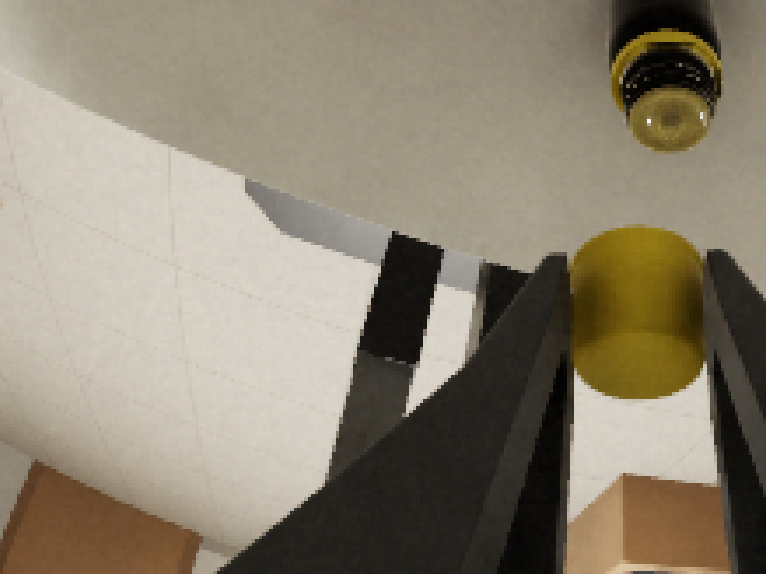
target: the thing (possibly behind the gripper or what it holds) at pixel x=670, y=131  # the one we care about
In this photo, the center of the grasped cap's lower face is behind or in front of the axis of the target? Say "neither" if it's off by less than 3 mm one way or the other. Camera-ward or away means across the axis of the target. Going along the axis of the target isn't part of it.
behind
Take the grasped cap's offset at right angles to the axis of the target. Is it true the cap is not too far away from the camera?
No
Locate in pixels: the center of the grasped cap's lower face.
[637, 273]
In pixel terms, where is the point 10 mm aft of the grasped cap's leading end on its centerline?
[638, 320]
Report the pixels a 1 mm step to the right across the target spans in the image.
5.4
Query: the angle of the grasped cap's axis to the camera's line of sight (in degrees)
46.6
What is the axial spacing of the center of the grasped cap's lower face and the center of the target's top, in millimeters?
28.9
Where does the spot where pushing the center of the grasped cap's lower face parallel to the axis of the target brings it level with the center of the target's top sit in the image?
[635, 158]
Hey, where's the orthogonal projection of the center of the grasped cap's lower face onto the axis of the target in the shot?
[680, 246]
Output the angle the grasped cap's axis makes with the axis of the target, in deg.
3.0
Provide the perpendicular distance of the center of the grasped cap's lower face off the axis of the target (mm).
9.3
